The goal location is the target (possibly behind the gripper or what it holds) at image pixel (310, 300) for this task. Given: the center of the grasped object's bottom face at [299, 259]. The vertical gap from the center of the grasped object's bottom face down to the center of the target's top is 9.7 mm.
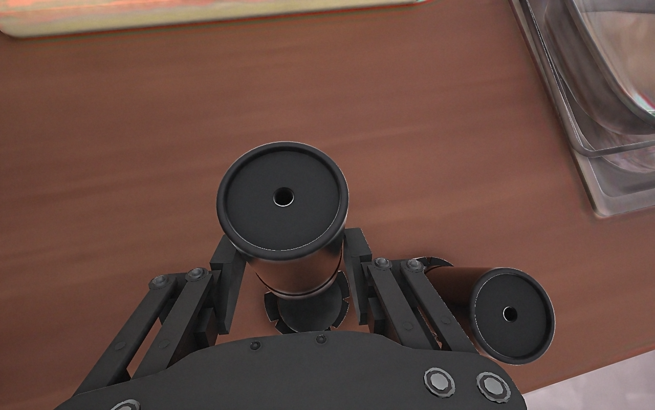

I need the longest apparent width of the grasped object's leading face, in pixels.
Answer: 82 px
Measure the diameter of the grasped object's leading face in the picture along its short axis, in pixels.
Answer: 79 px
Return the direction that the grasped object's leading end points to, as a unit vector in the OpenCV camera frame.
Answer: [-0.02, 0.43, 0.90]
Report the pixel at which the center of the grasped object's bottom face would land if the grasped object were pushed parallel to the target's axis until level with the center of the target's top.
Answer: [299, 259]
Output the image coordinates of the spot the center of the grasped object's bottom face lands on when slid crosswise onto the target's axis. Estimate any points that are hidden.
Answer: [311, 302]
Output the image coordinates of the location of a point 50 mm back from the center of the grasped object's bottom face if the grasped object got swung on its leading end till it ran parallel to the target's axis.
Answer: [301, 254]
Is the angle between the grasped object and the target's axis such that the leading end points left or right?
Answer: right
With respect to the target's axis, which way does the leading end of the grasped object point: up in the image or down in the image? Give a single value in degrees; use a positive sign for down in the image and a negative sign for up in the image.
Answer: +13
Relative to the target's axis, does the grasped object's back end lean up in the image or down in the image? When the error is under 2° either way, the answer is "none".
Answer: up
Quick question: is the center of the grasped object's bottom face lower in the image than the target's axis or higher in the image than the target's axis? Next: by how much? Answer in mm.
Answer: higher, 22 mm
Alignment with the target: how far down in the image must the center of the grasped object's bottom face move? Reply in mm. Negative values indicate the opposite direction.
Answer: +22
